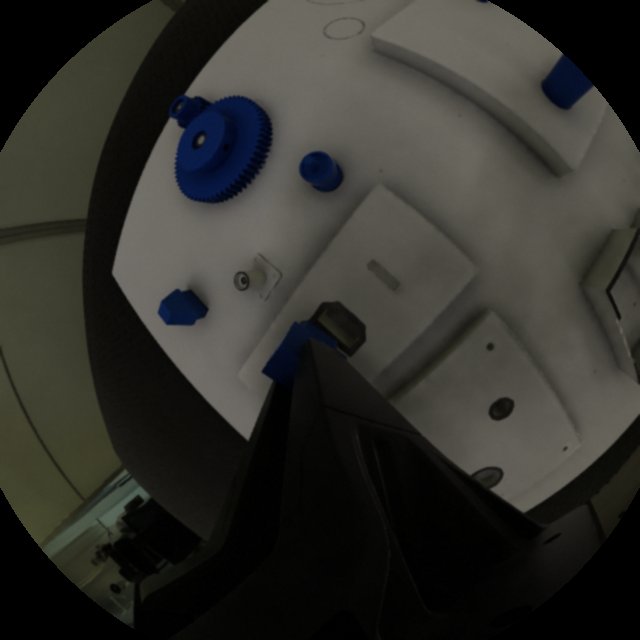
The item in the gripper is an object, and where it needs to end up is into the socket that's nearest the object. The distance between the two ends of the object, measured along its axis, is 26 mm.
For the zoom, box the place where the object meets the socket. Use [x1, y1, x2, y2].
[270, 260, 380, 370]
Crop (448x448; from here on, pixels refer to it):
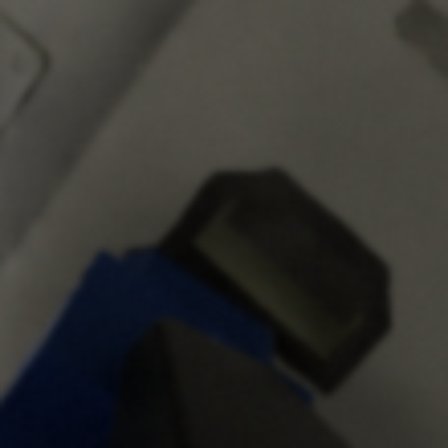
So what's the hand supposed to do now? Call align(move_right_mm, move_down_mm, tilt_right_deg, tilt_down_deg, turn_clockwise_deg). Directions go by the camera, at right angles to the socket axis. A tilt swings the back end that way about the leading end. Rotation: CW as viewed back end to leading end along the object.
align(5.9, -1.4, -10, -9, 0)
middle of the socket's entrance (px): (286, 271)
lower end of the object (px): (190, 314)
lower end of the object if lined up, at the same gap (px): (252, 307)
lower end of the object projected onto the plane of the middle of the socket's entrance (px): (229, 278)
